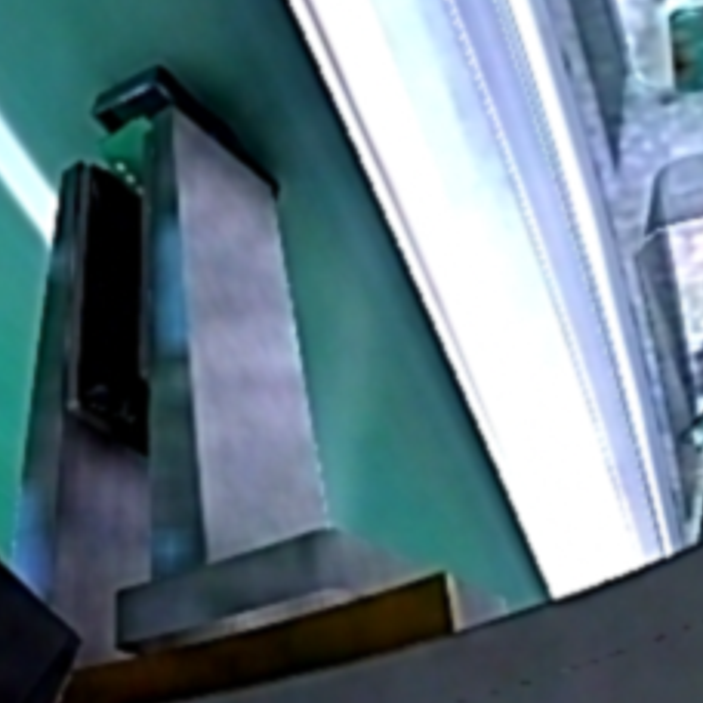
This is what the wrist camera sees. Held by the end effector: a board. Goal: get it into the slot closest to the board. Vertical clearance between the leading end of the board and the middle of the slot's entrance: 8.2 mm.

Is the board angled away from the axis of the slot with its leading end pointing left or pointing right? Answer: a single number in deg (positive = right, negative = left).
5

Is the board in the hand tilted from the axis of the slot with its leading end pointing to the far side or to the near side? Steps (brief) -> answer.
Leading end at (175, 194)
10 mm back along its center line: (161, 228)
If it were straight, that would be at (162, 242)
The difference has a component of 10.6 px to the near side
At about 3.93 px/mm, that's 10.6 / 3.93 = 2.7 mm
Its rear end leans asin(2.7 / 10) = 16° that way, so its leading end points to the far side
=> far side

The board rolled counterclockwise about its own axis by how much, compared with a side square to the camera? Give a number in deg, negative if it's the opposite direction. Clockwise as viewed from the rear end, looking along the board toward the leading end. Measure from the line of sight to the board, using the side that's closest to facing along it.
-32

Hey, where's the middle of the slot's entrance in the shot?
(185, 159)

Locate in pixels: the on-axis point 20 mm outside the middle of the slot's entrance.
(160, 252)

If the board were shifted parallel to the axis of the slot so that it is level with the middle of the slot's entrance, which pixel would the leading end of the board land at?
(185, 158)

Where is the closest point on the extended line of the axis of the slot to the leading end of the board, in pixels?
(175, 196)
